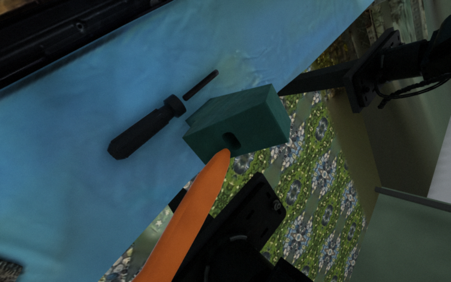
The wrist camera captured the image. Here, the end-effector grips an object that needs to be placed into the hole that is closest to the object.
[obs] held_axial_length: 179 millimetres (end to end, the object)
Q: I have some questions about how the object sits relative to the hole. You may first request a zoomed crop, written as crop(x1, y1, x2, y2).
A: crop(160, 130, 270, 240)
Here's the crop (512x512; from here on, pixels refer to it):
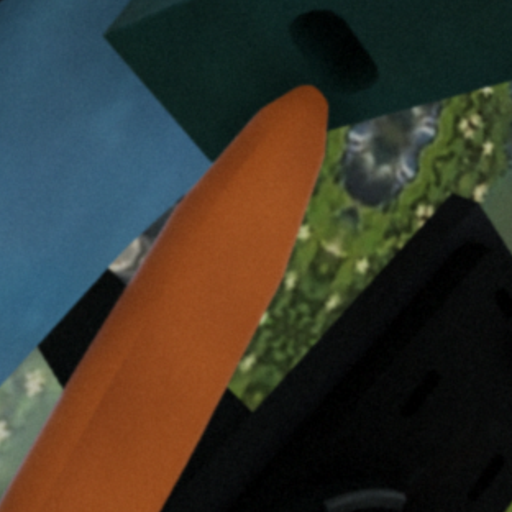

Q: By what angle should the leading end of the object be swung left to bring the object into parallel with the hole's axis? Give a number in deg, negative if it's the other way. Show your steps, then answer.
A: Leading end at (310, 98)
50 mm back along its center line: (143, 393)
If it were straight, that would be at (170, 393)
The difference has a component of 24.5 px left
At about 8.82 px/mm, that's 24.5 / 8.82 = 2.8 mm
Its back end leans asin(2.8 / 50) = 3° that way, so its leading end points right
Answer: +3

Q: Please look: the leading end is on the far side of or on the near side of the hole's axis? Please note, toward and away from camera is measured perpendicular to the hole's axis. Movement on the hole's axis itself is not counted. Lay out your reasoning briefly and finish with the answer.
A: Leading end at (310, 98), hole at (333, 52)
Gap along the axis ≈ 6.3 mm
Pushed straight in, it lands at (323, 72)
Its miss has a component of 22.5 px to the far side
Scale that way ≈ 4.59 px/mm
Offset = 22.5 / 4.59 = 4.9 mm
Answer: Far side

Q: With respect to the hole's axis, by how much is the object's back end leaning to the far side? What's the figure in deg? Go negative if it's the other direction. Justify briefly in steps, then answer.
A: If it were straight, the object would be seen about 47° from end-on
It's seen about 51° from end-on
Its back end leans 51 - 47 = 4° to the far side, so its leading end points to the near side
Answer: +4

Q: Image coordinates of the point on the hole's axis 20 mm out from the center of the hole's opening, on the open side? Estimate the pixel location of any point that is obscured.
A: (291, 142)

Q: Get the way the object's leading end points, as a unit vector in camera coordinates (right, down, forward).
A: [0.39, -0.64, 0.66]

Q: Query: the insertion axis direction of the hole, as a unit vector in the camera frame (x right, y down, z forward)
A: [0.32, -0.62, 0.72]

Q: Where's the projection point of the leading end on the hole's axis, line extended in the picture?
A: (321, 78)
